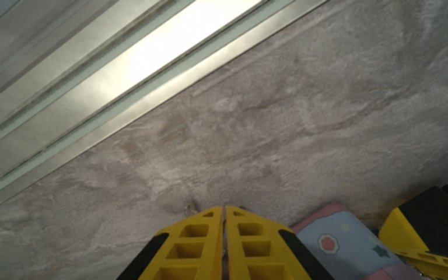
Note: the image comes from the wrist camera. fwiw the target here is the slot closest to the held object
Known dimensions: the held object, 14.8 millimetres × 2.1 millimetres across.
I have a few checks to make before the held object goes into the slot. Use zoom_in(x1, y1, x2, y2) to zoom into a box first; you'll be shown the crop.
zoom_in(170, 180, 270, 280)
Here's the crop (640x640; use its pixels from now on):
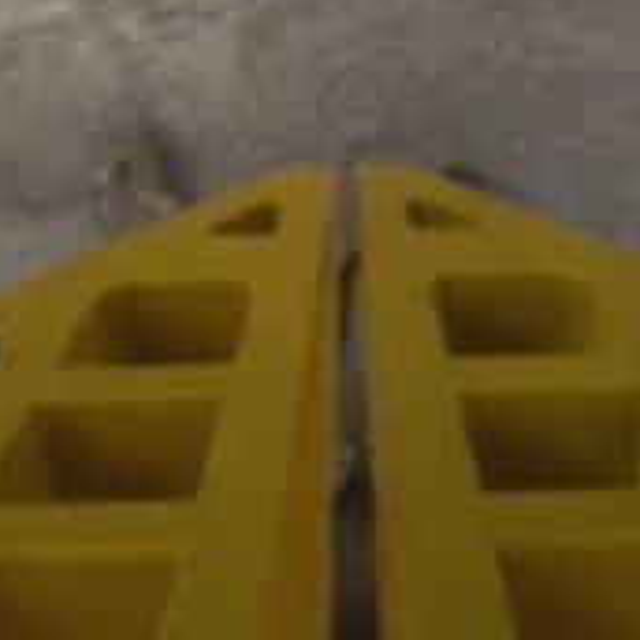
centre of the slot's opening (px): (328, 491)
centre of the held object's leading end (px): (336, 479)
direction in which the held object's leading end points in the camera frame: [-0.07, 0.94, 0.33]
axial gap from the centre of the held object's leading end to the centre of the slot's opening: 2.9 mm
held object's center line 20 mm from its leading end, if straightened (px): (352, 344)
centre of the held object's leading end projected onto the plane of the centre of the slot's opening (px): (334, 498)
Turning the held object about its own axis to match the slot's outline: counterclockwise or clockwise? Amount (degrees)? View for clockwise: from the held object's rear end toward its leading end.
12° counterclockwise
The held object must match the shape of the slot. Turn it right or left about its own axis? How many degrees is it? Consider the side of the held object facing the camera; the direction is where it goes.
12° right
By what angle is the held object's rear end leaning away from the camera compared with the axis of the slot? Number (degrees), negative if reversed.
1
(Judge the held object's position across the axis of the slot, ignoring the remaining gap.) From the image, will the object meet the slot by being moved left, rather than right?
Yes
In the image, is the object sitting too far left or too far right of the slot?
Right
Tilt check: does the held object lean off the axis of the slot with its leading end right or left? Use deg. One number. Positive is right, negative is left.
1
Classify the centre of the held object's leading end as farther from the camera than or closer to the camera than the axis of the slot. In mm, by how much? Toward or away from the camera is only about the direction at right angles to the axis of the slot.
0.5 mm closer
